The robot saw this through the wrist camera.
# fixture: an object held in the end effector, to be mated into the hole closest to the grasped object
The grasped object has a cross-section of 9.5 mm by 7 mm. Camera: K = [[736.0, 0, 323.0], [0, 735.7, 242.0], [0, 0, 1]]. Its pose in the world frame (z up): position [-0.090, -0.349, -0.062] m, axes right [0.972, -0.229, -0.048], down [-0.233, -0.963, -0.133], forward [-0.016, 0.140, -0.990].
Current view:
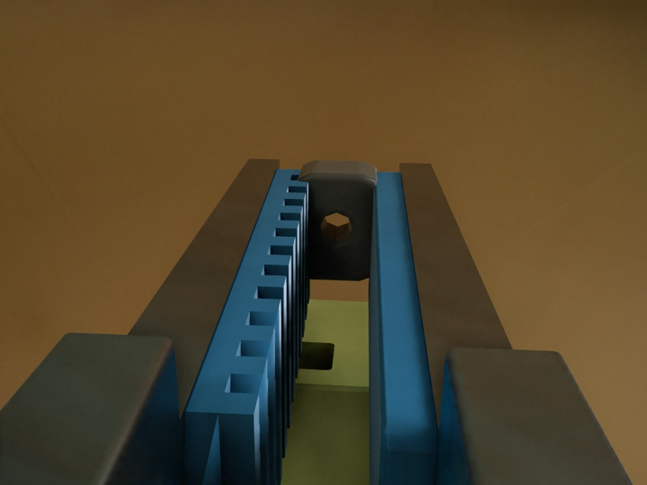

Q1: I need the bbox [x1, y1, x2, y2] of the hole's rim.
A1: [241, 339, 334, 370]
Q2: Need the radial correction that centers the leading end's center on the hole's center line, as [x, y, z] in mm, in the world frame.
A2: [-5.0, 1.2, 0.5]
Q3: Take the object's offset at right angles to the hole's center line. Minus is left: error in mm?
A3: 5.2 mm
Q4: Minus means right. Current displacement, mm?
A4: -5.2 mm
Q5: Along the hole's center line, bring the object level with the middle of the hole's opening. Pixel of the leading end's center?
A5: [333, 354]
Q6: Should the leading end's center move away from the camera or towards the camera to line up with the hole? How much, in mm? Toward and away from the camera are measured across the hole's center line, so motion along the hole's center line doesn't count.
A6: 0.2 mm towards
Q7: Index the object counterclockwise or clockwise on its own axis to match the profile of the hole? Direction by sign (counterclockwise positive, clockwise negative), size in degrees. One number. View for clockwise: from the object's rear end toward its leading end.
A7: 0
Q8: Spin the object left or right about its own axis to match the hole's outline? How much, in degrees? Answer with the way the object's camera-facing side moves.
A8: 0°
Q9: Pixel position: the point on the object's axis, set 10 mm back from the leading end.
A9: [337, 188]
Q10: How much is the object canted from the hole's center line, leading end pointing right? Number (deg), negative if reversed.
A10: 1
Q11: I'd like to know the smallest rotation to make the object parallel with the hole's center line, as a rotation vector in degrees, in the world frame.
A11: [-5, 2, 0]
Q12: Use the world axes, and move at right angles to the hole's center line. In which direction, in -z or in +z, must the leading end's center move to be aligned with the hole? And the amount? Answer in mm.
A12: 0.5 mm +z
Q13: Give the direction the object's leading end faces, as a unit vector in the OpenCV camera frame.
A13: [-0.02, 0.94, 0.35]
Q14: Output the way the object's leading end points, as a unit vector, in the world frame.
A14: [-0.24, -0.85, -0.47]
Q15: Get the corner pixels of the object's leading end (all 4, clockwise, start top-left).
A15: [299, 258], [374, 260], [375, 283], [294, 280]
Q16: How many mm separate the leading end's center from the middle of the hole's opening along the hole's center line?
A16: 10.7 mm
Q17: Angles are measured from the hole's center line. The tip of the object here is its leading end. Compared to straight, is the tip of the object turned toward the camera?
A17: No
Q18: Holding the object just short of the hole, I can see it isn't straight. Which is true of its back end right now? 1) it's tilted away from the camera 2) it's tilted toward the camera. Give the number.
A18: 2
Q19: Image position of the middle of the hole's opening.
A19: [290, 354]
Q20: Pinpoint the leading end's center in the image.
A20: [336, 270]
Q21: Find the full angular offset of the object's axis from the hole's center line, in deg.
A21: 5
